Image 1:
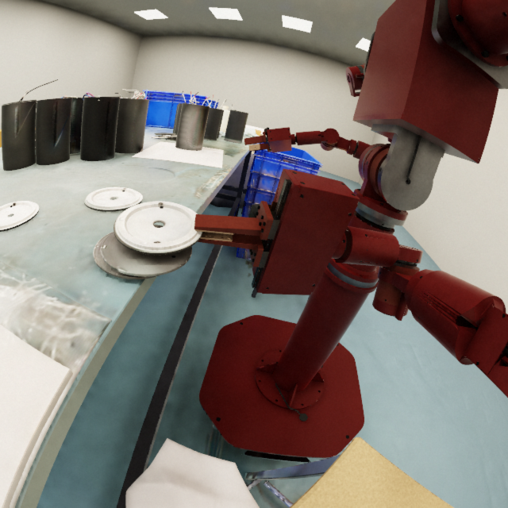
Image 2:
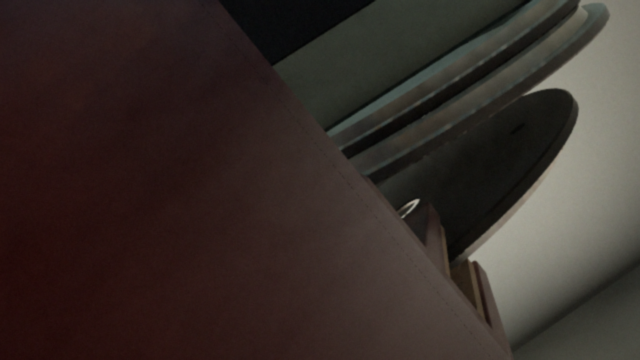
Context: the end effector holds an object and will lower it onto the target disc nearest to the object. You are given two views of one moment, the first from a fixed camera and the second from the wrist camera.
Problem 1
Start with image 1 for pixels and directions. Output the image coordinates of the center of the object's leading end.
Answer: x=158, y=225

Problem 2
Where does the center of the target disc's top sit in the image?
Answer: x=146, y=245

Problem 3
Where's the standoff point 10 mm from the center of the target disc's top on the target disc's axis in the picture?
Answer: x=146, y=236

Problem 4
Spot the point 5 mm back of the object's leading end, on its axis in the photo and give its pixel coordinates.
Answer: x=158, y=221

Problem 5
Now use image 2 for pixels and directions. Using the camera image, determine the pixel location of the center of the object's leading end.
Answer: x=400, y=212

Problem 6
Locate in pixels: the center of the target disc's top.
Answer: x=427, y=118

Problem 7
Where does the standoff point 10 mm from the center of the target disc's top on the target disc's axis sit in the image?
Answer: x=448, y=153

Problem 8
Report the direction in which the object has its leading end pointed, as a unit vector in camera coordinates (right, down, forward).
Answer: [-0.63, -0.77, -0.12]

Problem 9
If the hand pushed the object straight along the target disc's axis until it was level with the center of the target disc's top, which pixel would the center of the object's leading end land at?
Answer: x=367, y=160

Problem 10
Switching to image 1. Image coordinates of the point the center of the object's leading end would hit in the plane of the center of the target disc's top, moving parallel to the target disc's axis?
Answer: x=158, y=238

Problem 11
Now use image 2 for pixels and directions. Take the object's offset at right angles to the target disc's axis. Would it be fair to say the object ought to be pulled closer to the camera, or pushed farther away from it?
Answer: pushed

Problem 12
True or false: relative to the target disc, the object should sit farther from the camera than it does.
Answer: True

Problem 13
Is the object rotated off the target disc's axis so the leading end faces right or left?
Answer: Left

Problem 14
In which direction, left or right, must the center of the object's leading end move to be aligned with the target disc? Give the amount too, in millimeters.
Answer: 17.3 mm right

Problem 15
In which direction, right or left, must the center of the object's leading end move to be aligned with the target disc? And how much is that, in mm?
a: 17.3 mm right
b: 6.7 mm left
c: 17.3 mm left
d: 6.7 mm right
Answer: a
